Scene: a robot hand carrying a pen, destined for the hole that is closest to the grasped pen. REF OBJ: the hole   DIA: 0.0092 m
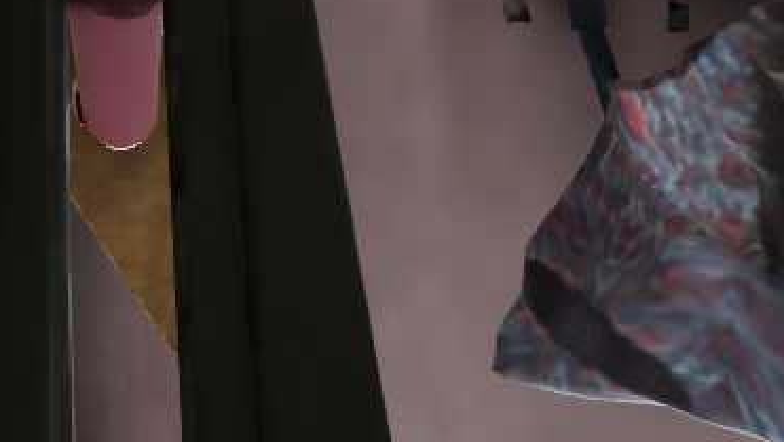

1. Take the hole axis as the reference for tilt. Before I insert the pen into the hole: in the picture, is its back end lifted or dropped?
Lifted
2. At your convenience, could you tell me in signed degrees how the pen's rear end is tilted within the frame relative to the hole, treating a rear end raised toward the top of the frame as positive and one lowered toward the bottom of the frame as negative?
+14.9°
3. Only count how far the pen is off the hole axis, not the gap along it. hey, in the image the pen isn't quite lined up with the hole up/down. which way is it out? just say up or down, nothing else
down
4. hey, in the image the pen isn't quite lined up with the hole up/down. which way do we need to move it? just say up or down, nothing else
up
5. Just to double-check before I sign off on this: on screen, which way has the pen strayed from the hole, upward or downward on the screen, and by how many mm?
Downward, 3.3 mm
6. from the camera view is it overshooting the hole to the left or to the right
to the right
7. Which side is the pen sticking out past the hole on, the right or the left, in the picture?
right
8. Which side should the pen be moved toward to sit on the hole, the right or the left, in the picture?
left
